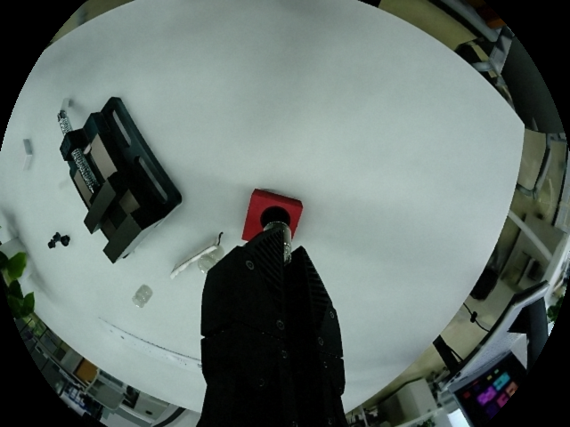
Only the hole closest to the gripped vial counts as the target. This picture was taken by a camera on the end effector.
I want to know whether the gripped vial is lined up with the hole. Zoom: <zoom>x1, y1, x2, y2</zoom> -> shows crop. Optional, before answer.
<zoom>230, 180, 330, 280</zoom>
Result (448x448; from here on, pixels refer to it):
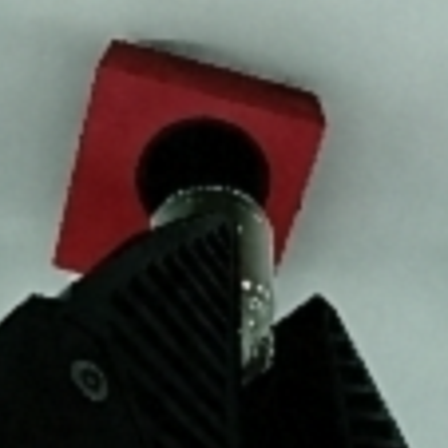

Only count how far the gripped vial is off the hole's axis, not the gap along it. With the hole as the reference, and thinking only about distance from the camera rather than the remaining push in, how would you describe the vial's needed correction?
Closer to the camera

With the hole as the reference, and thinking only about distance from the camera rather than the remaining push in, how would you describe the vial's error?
Further from the camera than the target

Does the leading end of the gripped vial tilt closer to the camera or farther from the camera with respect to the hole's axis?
closer

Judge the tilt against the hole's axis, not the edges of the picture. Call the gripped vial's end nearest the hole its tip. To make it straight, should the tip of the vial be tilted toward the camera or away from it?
The tip should be tilted 13° away from the camera.
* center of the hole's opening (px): (202, 181)
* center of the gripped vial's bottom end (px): (210, 235)
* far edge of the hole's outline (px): (199, 234)
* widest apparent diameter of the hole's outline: 118 px
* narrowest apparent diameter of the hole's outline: 108 px
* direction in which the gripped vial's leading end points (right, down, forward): [-0.01, -0.55, 0.84]
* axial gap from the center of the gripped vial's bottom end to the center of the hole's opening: 17.0 mm
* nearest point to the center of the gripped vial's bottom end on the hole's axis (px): (199, 217)
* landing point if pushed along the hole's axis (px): (212, 198)
